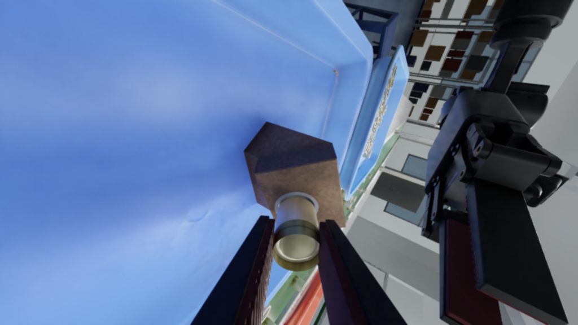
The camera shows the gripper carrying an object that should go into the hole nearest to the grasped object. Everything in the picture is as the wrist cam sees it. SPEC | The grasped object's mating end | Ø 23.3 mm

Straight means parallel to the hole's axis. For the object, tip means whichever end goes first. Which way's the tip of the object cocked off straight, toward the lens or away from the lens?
Away

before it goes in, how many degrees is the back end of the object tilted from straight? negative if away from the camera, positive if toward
+12°

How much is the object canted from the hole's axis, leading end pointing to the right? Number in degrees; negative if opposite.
0

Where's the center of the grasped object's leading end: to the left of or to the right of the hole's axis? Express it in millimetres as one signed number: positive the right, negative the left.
0.0

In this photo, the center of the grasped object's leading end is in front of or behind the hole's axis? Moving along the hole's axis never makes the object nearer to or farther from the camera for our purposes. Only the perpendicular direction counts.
In front

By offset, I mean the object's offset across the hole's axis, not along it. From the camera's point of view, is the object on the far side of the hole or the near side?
The near side
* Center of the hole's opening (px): (296, 208)
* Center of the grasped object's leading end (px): (296, 213)
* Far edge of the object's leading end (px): (296, 228)
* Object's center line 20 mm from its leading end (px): (297, 237)
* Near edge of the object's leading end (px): (296, 196)
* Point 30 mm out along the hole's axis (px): (296, 250)
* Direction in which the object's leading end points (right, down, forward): [0.02, -0.38, 0.93]
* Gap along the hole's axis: 9.5 mm
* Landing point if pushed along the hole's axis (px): (296, 201)
